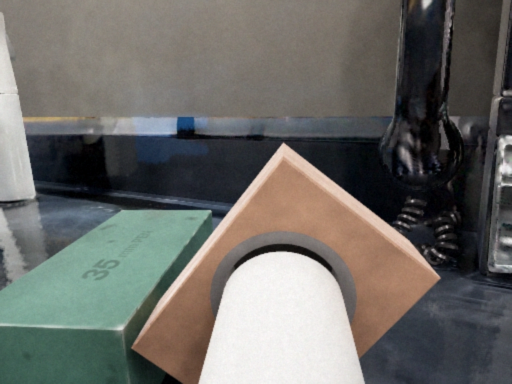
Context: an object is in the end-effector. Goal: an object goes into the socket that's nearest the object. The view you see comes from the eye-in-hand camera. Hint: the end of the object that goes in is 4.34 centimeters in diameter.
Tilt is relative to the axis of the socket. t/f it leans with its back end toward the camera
false
